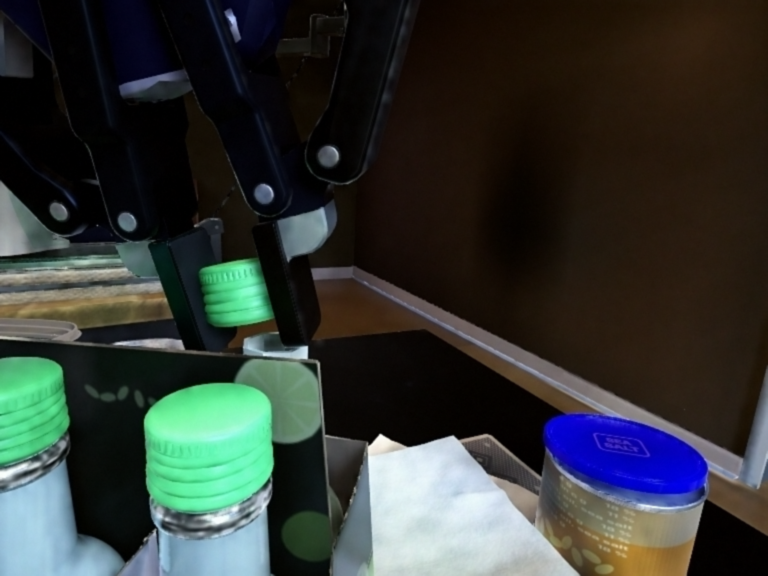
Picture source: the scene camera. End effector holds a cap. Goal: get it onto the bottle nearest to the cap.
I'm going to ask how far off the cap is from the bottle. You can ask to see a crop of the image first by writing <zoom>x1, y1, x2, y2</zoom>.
<zoom>160, 210, 350, 400</zoom>
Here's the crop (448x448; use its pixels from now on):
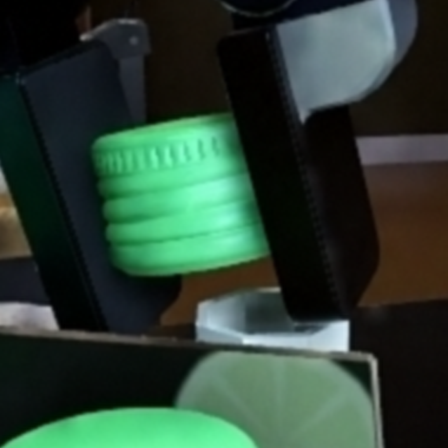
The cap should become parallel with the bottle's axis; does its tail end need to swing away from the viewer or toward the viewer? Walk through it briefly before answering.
If it were straight, the cap would be seen about 73° from end-on
It's seen about 81° from end-on
Its tail end leans 81 - 73 = 8° away from the viewer, so its lower end points toward the viewer
Final answer: Toward
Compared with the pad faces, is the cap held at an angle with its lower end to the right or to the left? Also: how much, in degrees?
0°
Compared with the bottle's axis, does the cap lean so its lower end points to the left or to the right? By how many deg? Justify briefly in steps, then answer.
Lower end at [218, 252]
10 mm back along its center line: [203, 177]
If it were straight, that would be at [217, 177]
The difference has a component of 14.6 px to the left
At about 8.14 px/mm, that's 14.6 / 8.14 = 1.8 mm
Its tail end leans asin(1.8 / 10) = 10° that way, so its lower end points to the right
Final answer: 10° right
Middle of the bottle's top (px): [271, 311]
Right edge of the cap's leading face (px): [317, 234]
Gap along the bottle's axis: 8.4 mm
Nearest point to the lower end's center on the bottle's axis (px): [272, 251]
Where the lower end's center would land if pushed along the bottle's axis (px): [219, 314]
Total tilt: 13°
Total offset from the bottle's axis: 6.8 mm
